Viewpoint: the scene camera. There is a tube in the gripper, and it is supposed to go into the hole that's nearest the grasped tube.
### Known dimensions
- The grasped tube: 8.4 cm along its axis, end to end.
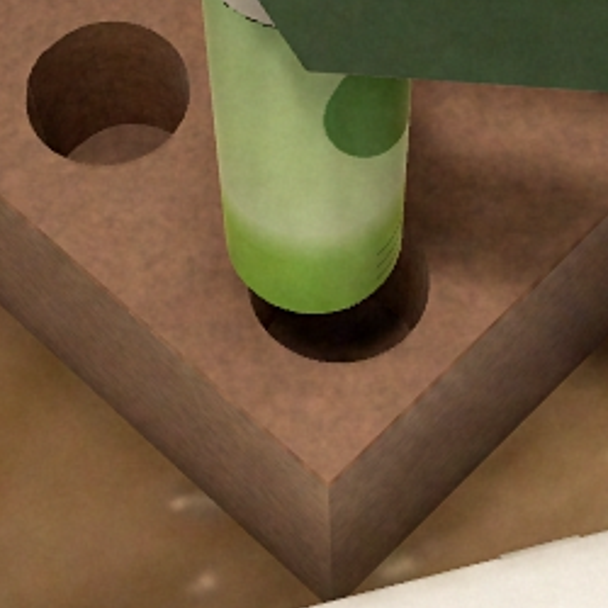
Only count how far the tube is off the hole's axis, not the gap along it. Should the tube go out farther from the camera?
No
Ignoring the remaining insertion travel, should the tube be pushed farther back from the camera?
No.
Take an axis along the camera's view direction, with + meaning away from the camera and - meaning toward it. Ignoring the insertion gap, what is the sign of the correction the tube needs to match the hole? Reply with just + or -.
-
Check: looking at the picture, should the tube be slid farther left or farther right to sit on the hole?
Farther right
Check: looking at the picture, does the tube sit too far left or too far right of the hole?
Too far left
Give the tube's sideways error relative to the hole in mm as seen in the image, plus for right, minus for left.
-2.6 mm
